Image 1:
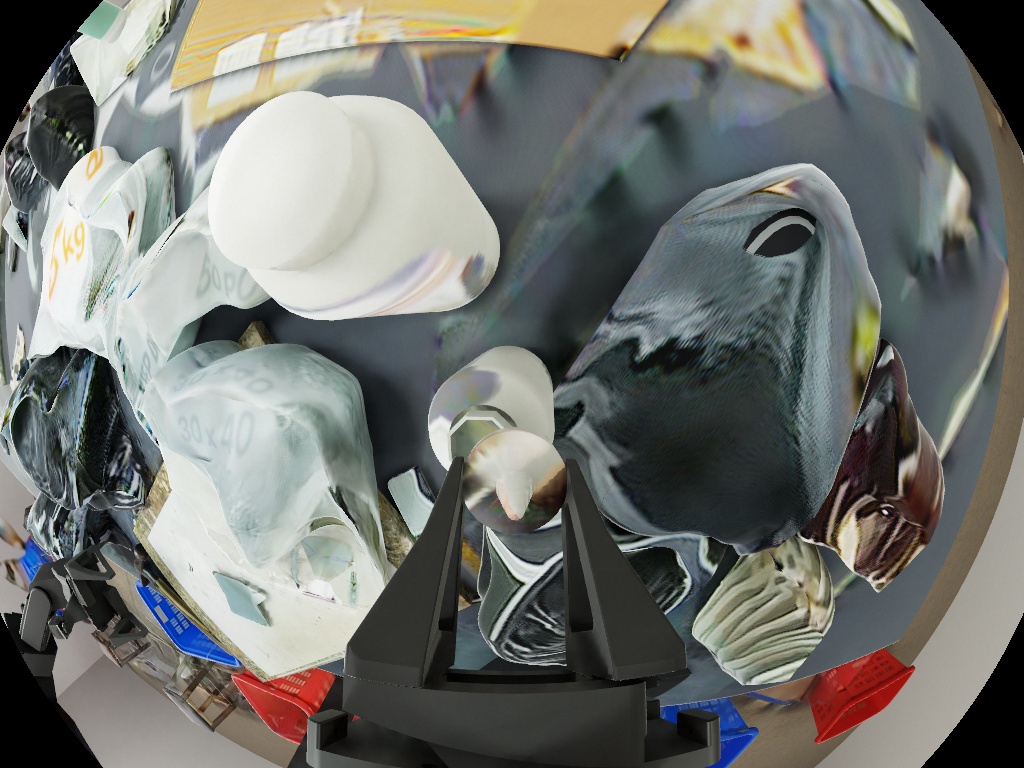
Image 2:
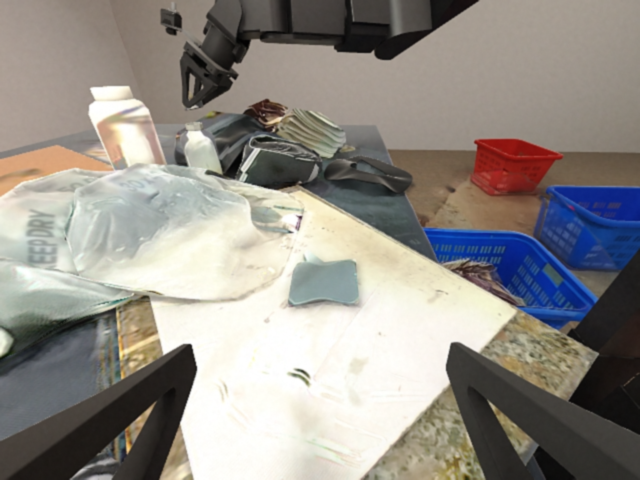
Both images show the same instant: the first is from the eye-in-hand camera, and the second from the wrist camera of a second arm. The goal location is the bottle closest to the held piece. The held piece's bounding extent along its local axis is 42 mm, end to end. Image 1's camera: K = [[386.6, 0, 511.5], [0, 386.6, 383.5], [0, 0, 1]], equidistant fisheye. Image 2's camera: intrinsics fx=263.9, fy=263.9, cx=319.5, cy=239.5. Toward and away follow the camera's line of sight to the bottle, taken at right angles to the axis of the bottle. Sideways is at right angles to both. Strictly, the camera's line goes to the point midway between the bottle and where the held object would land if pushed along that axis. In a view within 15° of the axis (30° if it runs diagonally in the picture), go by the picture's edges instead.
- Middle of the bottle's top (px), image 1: (480, 448)
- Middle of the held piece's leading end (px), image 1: (514, 475)
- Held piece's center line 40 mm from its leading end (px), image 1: (515, 511)
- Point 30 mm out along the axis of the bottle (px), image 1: (467, 477)
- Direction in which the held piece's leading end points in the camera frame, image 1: [0.00, -0.02, 1.00]
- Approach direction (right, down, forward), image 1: [0.09, -0.20, 0.98]
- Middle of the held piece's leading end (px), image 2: (194, 108)
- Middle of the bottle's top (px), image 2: (193, 123)
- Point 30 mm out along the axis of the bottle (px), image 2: (189, 106)
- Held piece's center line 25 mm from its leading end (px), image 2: (189, 94)
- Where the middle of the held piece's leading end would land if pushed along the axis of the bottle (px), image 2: (197, 122)
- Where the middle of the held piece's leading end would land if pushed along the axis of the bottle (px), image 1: (518, 451)
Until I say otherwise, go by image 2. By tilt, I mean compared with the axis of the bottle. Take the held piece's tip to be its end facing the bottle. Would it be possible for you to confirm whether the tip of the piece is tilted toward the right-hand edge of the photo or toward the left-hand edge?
It is tilted toward the right-hand edge.
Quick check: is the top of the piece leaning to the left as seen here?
Yes.
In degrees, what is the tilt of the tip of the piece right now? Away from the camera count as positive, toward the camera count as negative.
-9°
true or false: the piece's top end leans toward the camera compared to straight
false
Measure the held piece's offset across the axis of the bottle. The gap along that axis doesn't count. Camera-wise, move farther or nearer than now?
Nearer
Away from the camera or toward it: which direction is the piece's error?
Away from the camera.
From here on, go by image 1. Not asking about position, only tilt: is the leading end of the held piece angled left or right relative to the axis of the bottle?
Left
